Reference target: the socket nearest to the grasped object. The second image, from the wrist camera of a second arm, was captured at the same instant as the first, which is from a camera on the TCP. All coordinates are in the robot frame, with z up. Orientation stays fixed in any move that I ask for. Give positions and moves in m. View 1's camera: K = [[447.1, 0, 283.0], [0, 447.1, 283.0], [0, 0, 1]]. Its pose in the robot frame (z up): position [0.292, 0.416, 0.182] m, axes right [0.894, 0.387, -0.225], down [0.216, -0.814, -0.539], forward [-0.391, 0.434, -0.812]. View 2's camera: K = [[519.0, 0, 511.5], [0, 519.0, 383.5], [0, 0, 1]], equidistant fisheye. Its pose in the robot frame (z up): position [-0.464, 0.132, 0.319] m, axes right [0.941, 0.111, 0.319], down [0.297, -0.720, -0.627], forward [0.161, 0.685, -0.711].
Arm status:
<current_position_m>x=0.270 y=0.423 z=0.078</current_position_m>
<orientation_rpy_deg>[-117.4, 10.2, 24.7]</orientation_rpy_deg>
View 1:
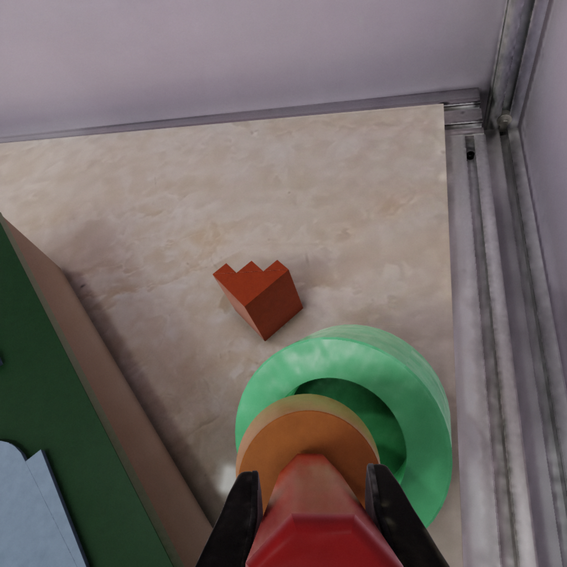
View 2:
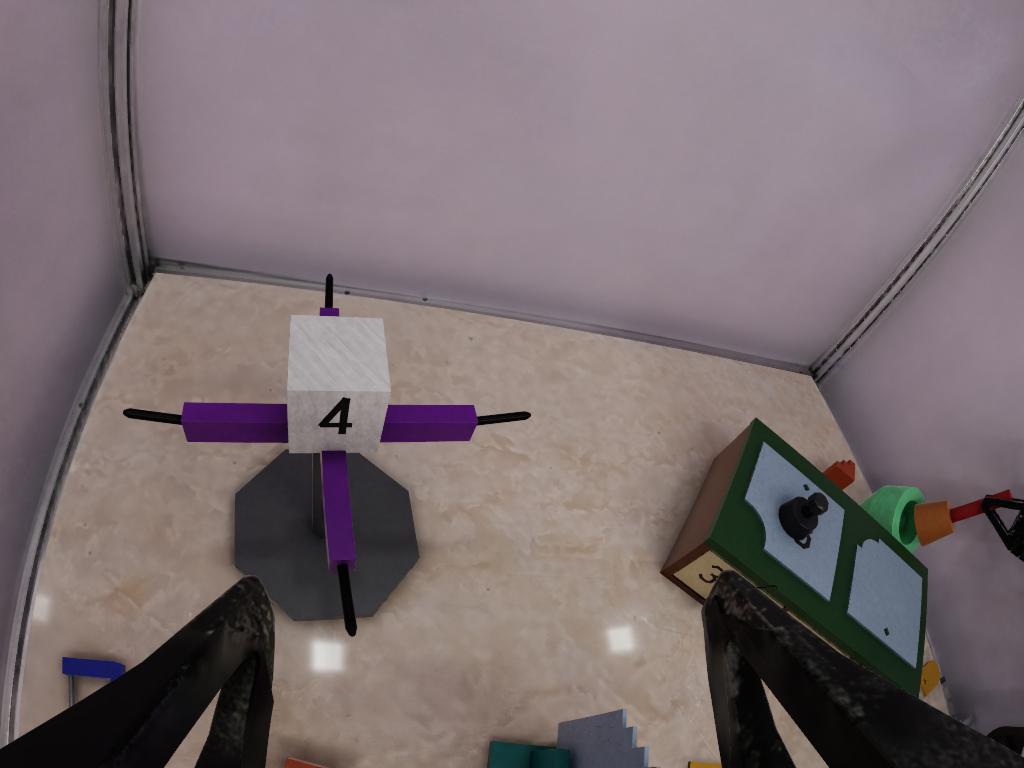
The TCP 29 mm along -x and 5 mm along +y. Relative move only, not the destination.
x=-0.029 y=0.005 z=0.000
